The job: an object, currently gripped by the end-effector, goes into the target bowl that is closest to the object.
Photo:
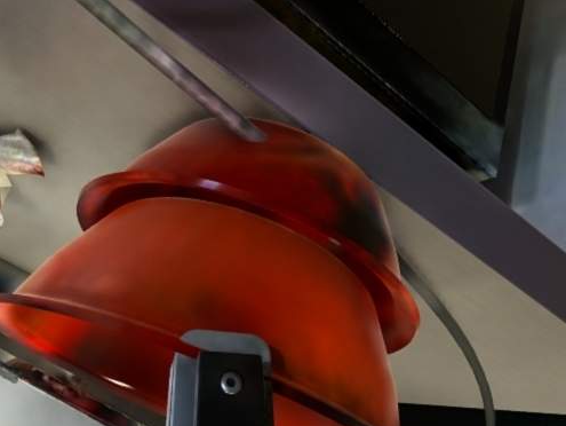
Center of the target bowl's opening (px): (235, 283)
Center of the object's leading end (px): (239, 268)
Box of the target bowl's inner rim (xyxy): [83, 183, 408, 355]
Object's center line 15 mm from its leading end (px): (226, 302)
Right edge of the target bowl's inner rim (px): (394, 347)
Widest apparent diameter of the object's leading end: 262 px
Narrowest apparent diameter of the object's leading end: 100 px
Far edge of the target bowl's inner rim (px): (218, 324)
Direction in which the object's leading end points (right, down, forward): [0.34, -0.83, 0.44]
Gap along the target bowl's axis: 3.9 mm
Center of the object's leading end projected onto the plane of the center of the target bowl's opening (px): (242, 260)
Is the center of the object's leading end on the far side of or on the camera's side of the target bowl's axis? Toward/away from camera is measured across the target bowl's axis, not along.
Camera's side
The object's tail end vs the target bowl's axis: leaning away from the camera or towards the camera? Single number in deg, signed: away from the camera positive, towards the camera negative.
0
